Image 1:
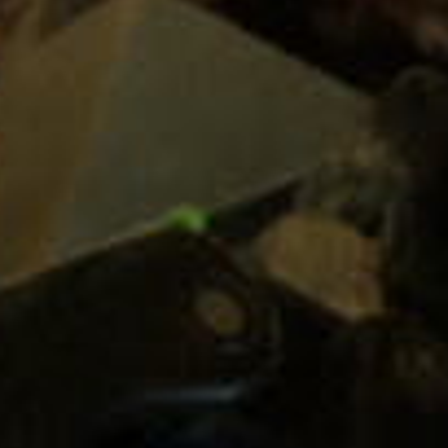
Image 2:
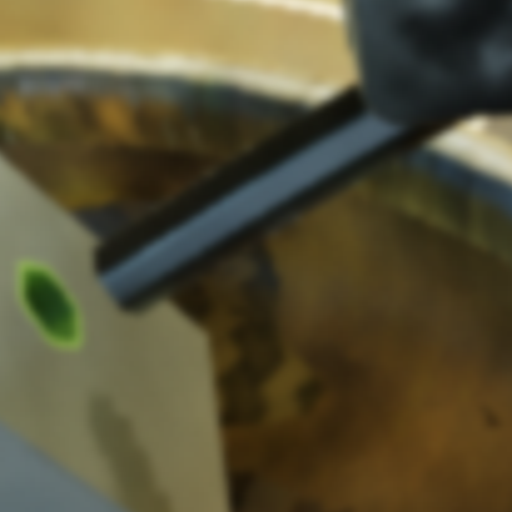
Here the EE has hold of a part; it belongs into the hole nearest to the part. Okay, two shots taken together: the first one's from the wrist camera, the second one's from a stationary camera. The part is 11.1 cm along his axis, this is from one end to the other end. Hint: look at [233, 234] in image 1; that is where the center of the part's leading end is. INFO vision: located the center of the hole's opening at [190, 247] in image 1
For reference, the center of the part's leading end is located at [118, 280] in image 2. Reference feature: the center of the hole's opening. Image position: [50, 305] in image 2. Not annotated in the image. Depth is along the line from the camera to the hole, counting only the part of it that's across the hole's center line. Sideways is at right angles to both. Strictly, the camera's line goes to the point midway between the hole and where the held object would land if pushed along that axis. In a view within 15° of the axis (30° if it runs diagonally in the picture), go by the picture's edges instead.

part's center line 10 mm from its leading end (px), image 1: [273, 218]
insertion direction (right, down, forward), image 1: [-0.48, 0.21, 0.85]
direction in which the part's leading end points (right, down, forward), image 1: [-0.45, 0.22, 0.86]
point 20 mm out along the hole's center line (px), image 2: [209, 207]
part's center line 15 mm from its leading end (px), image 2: [241, 203]
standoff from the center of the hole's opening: 8.0 mm
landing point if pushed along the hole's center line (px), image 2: [56, 318]
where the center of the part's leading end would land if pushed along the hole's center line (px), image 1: [201, 244]

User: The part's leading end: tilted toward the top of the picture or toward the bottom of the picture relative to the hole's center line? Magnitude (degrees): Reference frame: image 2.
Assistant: 1° down
